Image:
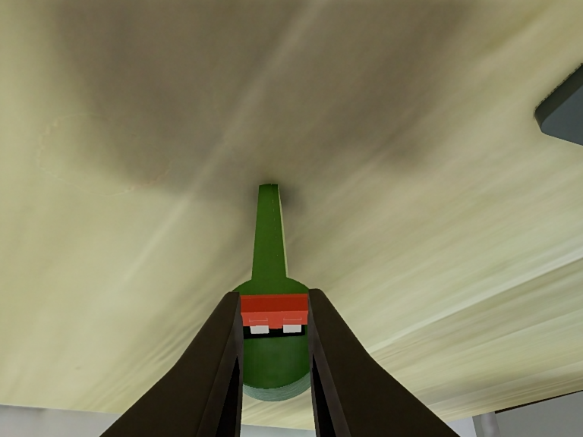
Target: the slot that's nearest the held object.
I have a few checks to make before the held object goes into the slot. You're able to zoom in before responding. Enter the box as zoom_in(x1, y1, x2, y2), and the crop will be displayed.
zoom_in(200, 240, 370, 410)
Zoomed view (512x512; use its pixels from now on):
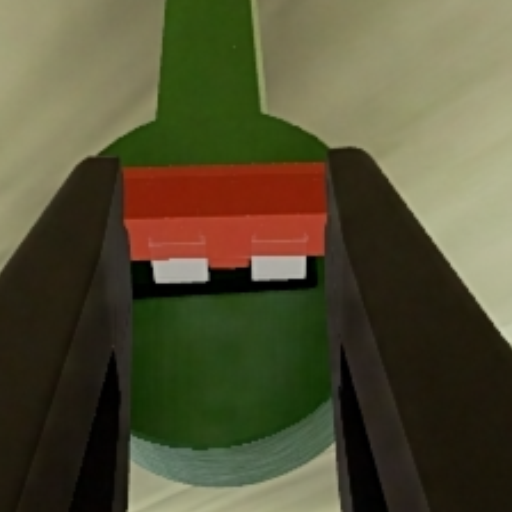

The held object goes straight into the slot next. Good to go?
No. Swing the held object's tail end 5 deg left, pivoting on its leading end. Move the held object 1.5 mm left and 2.3 mm away from the camera. Then push it straight in.
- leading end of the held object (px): (230, 277)
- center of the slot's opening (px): (208, 264)
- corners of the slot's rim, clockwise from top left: (103, 240), (314, 228), (317, 288), (100, 301)
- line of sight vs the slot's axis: 22 deg
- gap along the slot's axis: 1.1 mm
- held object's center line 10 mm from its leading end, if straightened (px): (217, 236)
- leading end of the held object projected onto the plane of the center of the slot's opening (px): (231, 282)
